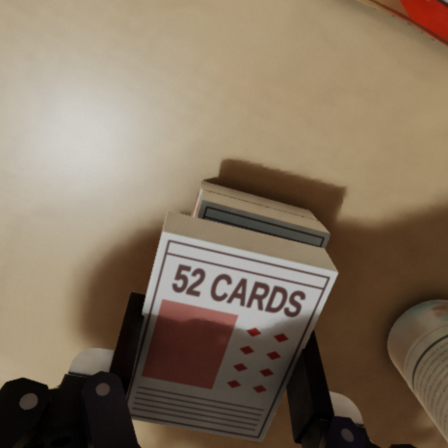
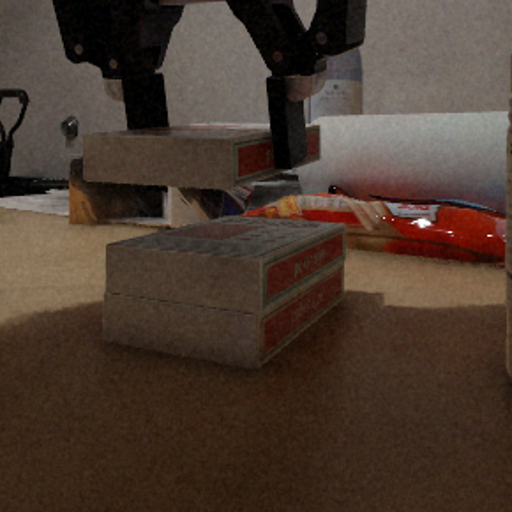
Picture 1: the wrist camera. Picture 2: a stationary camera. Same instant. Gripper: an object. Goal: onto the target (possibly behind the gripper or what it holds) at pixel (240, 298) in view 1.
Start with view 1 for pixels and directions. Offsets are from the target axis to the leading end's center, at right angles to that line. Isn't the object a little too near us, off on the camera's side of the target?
Yes
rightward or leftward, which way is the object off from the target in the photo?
leftward
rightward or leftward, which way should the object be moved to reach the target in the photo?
rightward
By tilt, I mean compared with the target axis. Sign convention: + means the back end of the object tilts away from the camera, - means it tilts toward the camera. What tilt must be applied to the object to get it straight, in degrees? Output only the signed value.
-5
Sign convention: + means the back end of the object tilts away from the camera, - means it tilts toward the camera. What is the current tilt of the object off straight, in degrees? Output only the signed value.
+5
